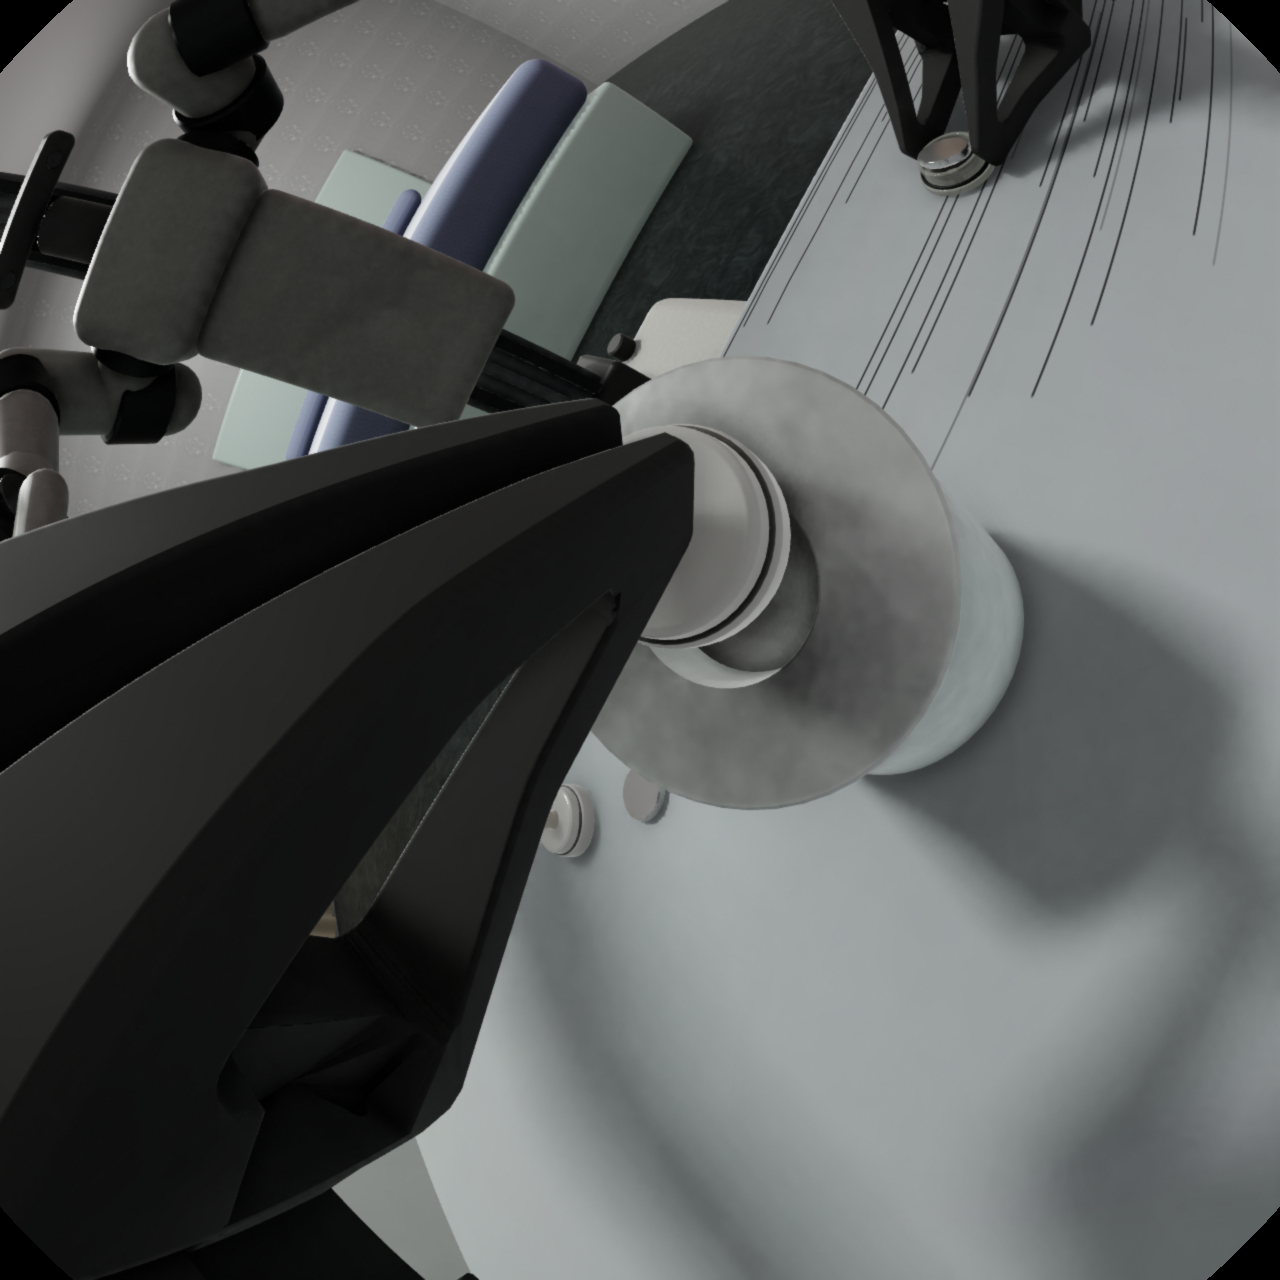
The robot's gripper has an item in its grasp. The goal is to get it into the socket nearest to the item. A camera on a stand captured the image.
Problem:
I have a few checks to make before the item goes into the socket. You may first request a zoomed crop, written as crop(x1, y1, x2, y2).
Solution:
crop(420, 240, 960, 780)
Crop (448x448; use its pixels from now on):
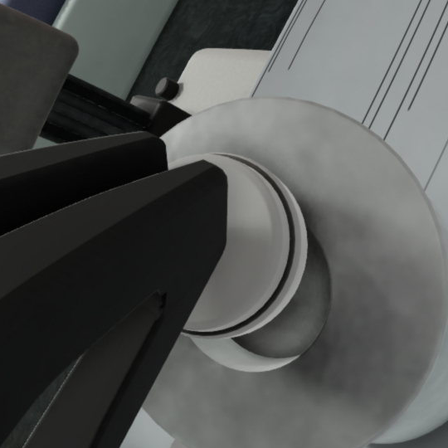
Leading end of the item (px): [219, 247]
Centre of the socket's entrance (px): [247, 287]
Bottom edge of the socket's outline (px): [248, 371]
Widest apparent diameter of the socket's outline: 171 px
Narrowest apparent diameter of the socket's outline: 156 px
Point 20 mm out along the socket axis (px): [191, 293]
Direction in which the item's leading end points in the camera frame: [0.46, -0.03, 0.89]
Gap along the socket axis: 7.1 mm
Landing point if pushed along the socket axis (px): [237, 248]

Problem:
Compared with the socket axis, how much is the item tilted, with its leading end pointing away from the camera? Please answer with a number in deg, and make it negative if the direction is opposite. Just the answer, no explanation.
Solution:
3

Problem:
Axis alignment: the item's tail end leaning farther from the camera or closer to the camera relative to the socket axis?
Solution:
Closer

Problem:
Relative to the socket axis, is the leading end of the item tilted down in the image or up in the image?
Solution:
Down

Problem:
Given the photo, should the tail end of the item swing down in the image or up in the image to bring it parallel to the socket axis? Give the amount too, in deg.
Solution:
Down, 5°

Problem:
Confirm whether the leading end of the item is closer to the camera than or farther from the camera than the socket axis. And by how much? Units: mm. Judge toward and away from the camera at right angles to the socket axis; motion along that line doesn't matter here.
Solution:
Farther, 1.7 mm

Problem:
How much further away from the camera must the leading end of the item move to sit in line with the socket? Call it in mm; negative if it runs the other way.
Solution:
-1.7
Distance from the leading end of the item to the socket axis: 7.0 mm
